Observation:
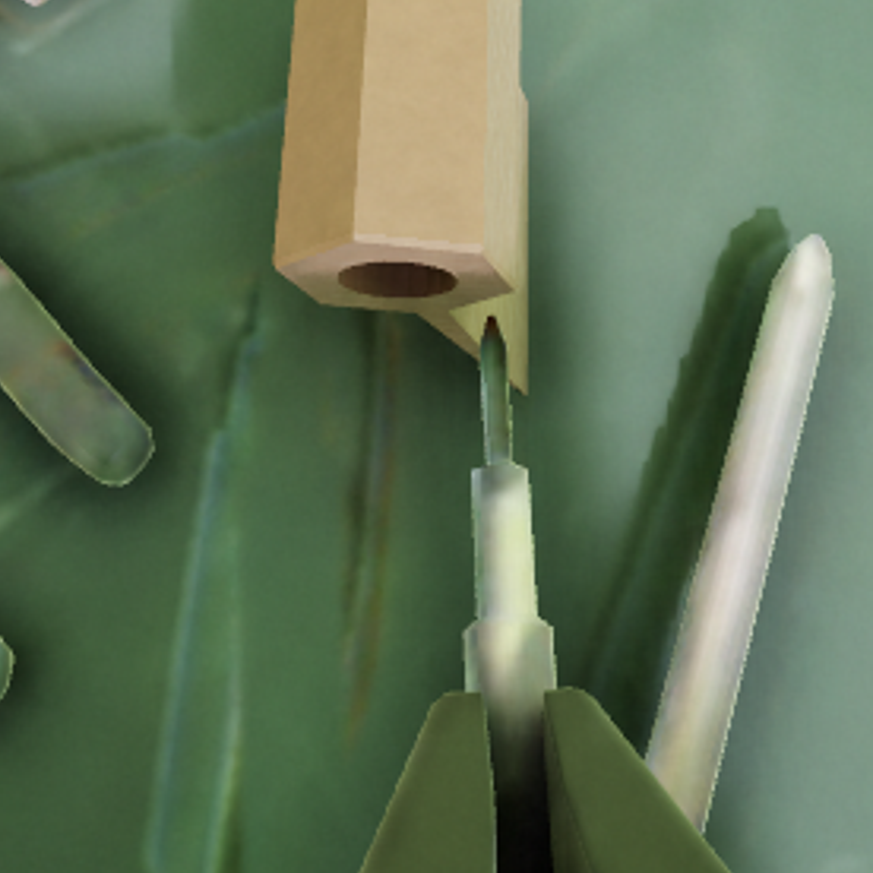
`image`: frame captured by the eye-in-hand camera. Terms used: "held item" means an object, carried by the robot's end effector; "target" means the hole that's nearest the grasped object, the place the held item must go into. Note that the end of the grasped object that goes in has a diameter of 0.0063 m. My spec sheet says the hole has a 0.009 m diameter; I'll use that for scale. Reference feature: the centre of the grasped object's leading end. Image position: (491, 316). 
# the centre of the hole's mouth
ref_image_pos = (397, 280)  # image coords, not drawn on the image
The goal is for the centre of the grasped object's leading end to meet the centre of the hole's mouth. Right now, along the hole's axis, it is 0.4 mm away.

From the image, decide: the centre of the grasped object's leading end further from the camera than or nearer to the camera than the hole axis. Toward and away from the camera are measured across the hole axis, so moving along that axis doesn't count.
further
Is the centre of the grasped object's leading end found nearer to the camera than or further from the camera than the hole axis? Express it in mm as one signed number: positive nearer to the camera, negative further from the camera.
-7.4
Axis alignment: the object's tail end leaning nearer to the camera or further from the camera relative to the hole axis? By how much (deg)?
nearer, 1.6 deg
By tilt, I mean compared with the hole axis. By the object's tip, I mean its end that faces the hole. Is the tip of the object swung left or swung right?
It's swung left.
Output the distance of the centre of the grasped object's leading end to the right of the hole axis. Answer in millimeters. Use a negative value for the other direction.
7.3
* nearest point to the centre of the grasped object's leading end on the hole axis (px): (396, 285)
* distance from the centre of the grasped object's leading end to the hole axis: 10.4 mm
